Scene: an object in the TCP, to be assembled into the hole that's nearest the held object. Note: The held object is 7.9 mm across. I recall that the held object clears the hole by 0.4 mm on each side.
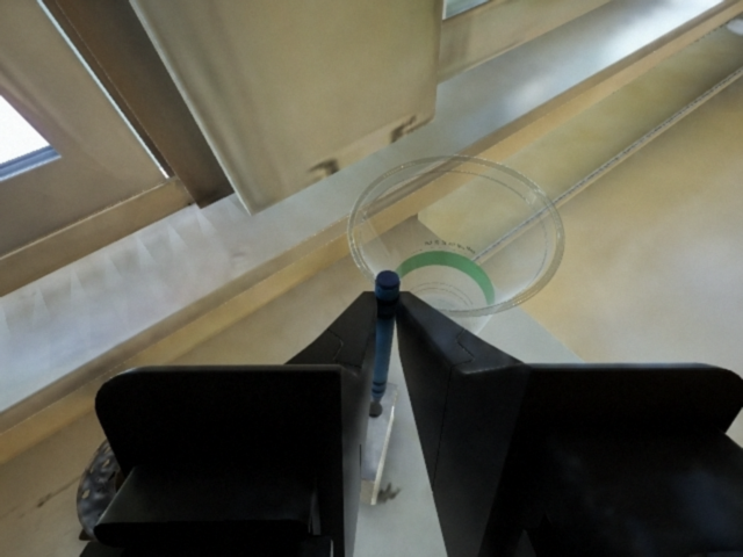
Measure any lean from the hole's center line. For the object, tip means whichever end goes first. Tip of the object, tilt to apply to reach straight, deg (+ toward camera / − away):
4.5°
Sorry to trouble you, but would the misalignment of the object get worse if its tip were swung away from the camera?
Yes
